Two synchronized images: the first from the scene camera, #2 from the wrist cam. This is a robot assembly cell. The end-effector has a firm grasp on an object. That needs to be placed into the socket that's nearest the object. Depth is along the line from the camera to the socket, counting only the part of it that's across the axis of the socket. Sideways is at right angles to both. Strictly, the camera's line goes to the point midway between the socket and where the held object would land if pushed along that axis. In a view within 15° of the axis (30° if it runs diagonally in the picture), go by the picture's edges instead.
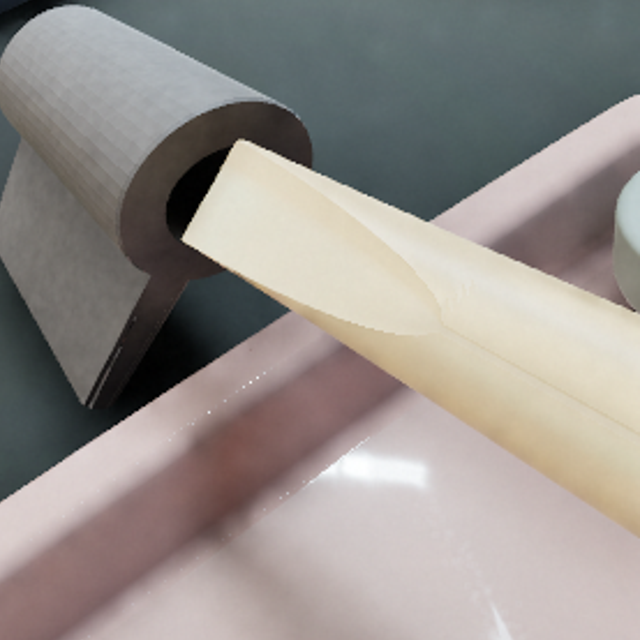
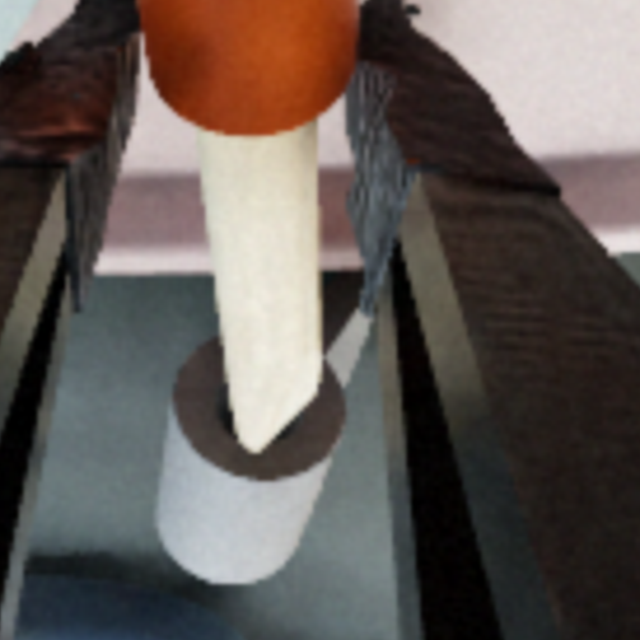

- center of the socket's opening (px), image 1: [216, 198]
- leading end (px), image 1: [215, 192]
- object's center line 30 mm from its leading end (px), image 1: [535, 366]
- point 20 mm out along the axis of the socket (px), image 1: [349, 303]
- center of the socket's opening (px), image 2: [260, 402]
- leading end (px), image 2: [277, 417]
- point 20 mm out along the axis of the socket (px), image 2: [278, 336]
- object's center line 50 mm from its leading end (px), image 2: [263, 223]
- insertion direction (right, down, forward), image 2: [-0.20, 0.68, 0.71]
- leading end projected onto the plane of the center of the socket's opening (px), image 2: [274, 427]
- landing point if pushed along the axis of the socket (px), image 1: [198, 179]
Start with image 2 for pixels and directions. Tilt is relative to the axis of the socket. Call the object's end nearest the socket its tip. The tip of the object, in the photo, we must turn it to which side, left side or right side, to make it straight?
left
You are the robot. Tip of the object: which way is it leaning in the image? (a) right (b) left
a
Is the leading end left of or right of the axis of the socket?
right
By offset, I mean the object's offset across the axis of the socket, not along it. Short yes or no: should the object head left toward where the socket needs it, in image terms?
Yes
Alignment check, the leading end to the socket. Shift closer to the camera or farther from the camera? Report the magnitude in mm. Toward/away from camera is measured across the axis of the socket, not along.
farther, 3 mm
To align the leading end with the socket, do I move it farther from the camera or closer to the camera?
farther
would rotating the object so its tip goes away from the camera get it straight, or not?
no
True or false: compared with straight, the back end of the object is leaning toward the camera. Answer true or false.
true
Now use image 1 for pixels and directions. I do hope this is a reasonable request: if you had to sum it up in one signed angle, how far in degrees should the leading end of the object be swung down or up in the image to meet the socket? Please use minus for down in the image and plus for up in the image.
+8°
